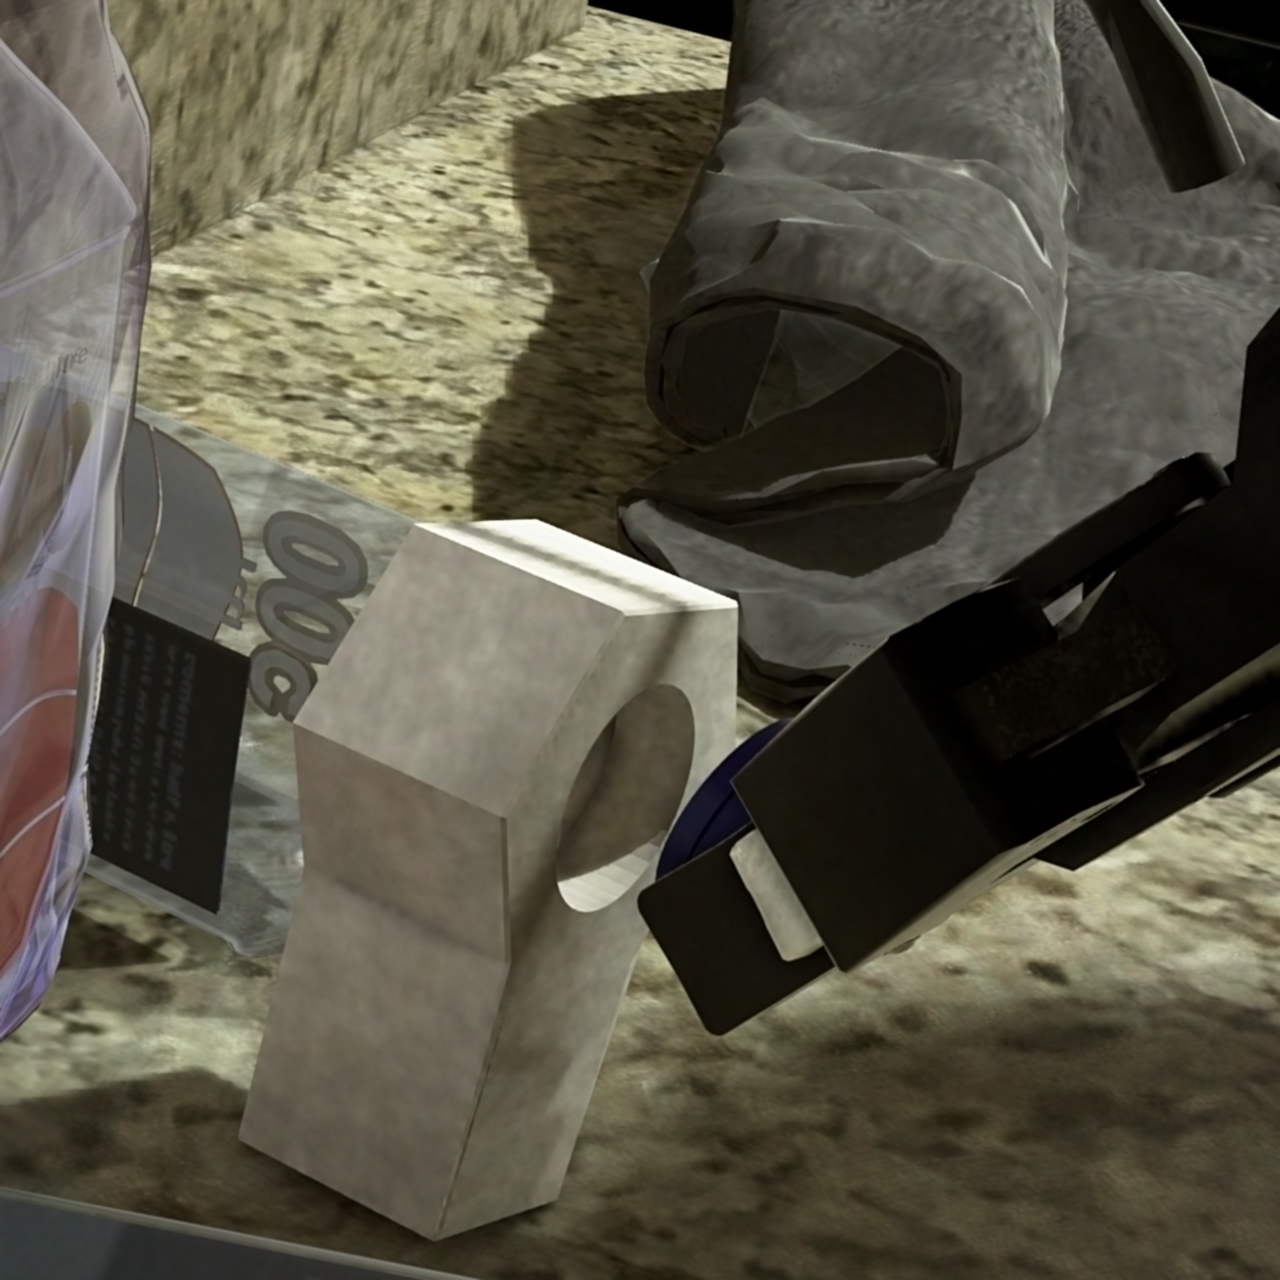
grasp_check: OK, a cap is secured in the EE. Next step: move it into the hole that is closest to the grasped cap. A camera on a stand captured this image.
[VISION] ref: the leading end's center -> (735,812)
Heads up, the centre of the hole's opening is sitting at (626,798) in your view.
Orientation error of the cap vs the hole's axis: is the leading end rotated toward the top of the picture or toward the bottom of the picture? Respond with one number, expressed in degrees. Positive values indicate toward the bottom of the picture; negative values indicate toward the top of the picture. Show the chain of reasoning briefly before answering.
Leading end at (735,812)
10 mm back along its center line: (788,854)
If it were straight, that would be at (796,839)
The difference has a component of 17.7 px toward the bottom of the picture
At about 7.37 px/mm, that's 17.7 / 7.37 = 2.4 mm
Its tail end leans asin(2.4 / 10) = 14° that way, so its leading end points toward the top of the picture
So: -14
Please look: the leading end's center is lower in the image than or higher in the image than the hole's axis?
higher
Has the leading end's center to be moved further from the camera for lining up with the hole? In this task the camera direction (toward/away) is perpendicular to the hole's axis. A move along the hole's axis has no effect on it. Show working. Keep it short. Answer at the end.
Leading end at (735,812), hole at (626,798)
Gap along the axis ≈ 13.0 mm
Pushed straight in, it lands at (657,777)
Its miss has a component of 19.4 px further from the camera
Scale that way ≈ 3.16 px/mm
Offset = 19.4 / 3.16 = 6.1 mm
So: no
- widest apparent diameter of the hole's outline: 244 px
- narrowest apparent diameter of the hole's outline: 106 px
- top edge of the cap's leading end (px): (804,719)
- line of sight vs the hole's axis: 64 degrees
